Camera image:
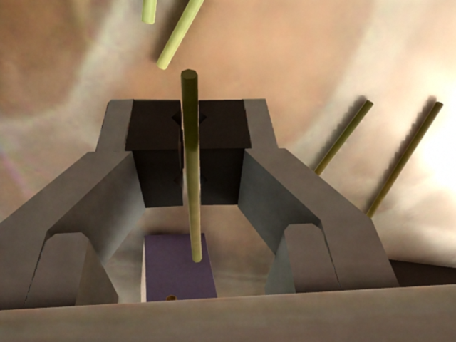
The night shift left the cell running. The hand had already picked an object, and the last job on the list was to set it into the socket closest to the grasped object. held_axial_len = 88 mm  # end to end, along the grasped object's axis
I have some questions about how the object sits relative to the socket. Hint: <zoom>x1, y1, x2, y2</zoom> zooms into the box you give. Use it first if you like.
<zoom>140, 200, 270, 330</zoom>
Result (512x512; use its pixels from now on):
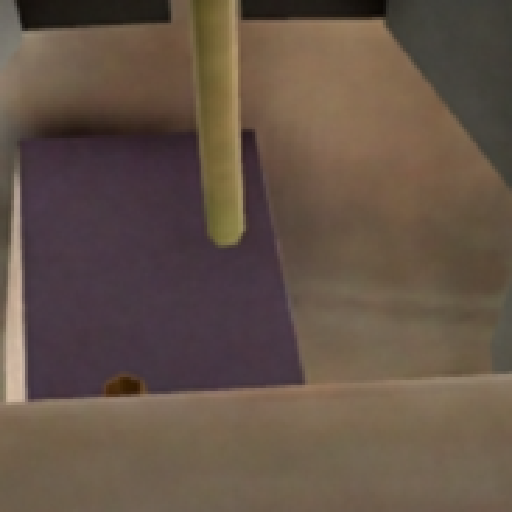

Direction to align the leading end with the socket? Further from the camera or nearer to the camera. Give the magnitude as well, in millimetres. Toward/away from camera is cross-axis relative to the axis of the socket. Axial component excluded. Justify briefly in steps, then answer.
Leading end at (225, 229), socket at (125, 394)
Gap along the axis ≈ 32.5 mm
Pushed straight in, it lands at (187, 395)
Its miss has a component of 10.1 px further from the camera
Scale that way ≈ 7.95 px/mm
Offset = 10.1 / 7.95 = 1.3 mm
Answer: nearer, 1.3 mm

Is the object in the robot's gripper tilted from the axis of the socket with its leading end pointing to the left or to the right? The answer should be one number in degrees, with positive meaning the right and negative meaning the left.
+7

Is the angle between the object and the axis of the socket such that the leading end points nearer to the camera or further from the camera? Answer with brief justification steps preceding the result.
If it were straight, the object would be seen about 37° from end-on
It's seen about 24° from end-on
Its rear end leans 37 - 24 = 13° nearer to the camera, so its leading end points further from the camera
Answer: further
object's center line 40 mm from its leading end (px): (216, 17)
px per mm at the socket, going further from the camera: 8.0
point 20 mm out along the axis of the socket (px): (142, 297)
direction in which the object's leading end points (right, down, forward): [-0.05, 0.62, 0.78]
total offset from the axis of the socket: 7.3 mm
